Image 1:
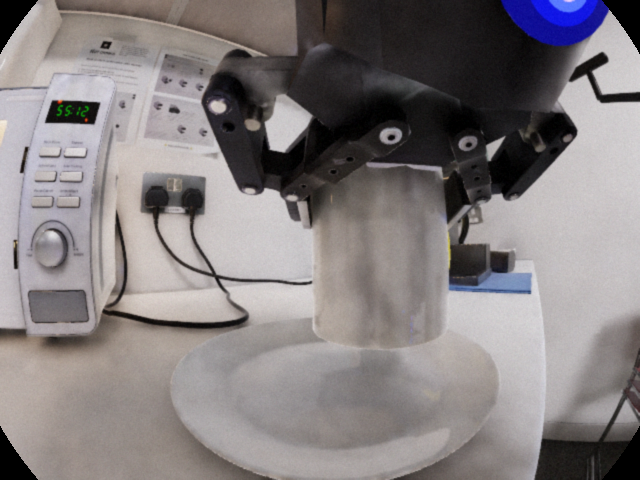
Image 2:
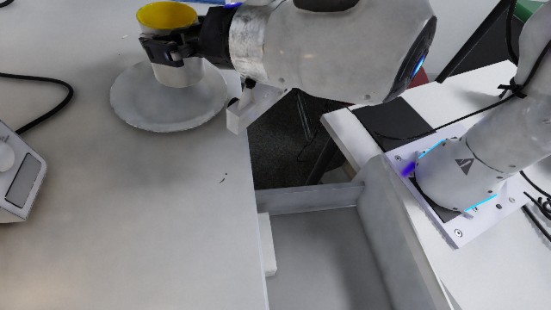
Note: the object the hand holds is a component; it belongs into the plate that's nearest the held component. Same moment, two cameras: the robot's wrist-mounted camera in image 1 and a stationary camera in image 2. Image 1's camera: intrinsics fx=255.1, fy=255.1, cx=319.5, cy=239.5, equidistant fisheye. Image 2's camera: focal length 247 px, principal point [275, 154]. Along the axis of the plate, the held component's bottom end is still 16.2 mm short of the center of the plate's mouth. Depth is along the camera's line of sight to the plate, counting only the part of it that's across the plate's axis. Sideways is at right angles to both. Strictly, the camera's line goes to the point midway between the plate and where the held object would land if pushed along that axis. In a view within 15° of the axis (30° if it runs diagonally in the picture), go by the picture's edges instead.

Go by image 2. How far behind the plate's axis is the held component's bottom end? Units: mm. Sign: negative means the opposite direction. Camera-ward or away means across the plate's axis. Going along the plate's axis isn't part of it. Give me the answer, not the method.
+20.0

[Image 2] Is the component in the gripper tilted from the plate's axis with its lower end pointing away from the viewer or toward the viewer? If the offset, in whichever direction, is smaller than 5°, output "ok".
ok

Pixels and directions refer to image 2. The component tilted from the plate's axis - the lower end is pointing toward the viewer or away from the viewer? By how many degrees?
2° toward

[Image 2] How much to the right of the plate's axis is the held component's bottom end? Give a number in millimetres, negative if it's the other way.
+20.1

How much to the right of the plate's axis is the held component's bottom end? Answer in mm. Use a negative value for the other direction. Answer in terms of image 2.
+20.1

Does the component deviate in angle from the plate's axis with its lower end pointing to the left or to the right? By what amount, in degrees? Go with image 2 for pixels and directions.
1° right

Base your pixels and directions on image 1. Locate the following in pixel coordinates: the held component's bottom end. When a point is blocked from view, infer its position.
[380, 327]

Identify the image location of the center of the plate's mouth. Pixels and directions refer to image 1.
[335, 357]

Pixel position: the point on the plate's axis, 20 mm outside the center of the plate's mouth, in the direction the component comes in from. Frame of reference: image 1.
[334, 326]

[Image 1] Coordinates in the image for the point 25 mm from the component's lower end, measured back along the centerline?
[380, 286]

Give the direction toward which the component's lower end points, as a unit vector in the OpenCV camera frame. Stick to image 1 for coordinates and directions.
[0.02, 1.00, -0.07]

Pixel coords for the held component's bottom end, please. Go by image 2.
[180, 72]

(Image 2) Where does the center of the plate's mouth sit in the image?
[171, 89]

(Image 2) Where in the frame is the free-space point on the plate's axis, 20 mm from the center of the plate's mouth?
[169, 79]

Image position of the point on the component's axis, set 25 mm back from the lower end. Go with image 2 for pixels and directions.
[177, 59]

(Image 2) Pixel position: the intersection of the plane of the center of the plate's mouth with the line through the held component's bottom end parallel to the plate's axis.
[182, 80]

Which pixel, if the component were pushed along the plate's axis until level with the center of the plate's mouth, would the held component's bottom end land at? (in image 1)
[379, 351]
